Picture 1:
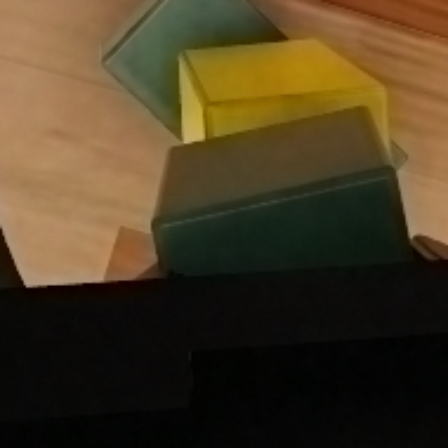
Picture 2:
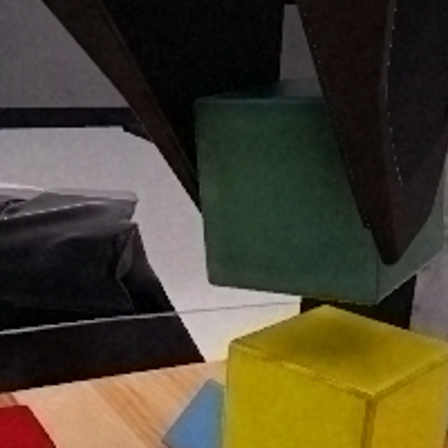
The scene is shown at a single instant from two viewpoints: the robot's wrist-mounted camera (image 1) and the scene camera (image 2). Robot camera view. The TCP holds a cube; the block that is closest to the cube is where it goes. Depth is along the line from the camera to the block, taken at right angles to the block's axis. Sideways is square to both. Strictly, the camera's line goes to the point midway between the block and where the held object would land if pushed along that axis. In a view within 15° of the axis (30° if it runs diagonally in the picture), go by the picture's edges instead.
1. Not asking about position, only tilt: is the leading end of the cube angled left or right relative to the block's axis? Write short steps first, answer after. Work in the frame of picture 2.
Leading end at [328, 270]
20 mm back along its center line: [324, 146]
If it were straight, that would be at [341, 146]
The difference has a component of 17.1 px left
At about 6.5 px/mm, that's 17.1 / 6.5 = 2.6 mm
Its rear end leans asin(2.6 / 20) = 7° that way, so its leading end points right
=> right
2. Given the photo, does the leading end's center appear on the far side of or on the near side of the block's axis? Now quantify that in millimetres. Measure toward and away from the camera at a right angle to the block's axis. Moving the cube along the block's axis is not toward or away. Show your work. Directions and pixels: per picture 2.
Picture 2: leading end at [328, 270], block at [346, 342]
Picture 1: leading end at [287, 224], block at [302, 190]
Let g be the gap along the axis, d the offset away from picture 2's camera, and s the offset to the right in picture 2
s ≈ -4.3 mm
In picture 2 it looks 11.4 mm out along the axis: 0.93 g + 0.36 d + 0.01 s = 11.4
In picture 1 it looks 2.5 mm out along the axis: 0.29 g - 0.96 d - 0.04 s = 2.5
Solving: g = 11.9 mm, d = 1.2 mm
=> far side, 1.2 mm
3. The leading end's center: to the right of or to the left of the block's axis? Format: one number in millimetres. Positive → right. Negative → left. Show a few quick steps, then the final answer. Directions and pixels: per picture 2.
Leading end at [328, 270], block at [346, 342]
Gap along the axis ≈ 11.8 mm
Pushed straight on, it lands at [320, 337]
Its miss has a component of 25.8 px left
Scale that way ≈ 6.0 px/mm
Offset = 25.8 / 6.0 = 4.3 mm
=> -4.3
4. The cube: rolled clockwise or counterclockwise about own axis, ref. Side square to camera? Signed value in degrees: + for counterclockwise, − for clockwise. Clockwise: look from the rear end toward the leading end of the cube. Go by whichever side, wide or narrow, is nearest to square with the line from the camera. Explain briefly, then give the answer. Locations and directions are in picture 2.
Across its leading end, its midline runs from [251, 262] to [413, 279]
Square to the camera, that would run from [239, 274] to [419, 266]
So it's rolled about 27° clockwise
=> -27
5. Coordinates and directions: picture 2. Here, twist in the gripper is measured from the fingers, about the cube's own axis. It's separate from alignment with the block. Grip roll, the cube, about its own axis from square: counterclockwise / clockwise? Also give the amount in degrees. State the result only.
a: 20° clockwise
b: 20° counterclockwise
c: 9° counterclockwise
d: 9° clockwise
c
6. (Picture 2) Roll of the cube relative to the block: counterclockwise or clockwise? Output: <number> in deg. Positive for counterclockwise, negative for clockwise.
8
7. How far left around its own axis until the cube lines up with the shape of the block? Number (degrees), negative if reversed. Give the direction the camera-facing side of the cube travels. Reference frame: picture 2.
8
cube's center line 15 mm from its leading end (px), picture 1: [292, 266]
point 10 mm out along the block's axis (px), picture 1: [314, 207]
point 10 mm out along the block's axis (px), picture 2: [353, 285]
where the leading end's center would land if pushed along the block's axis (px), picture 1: [275, 202]
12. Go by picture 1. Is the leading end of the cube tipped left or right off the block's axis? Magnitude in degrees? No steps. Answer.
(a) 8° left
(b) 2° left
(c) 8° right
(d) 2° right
c
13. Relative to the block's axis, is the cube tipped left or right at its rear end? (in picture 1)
left
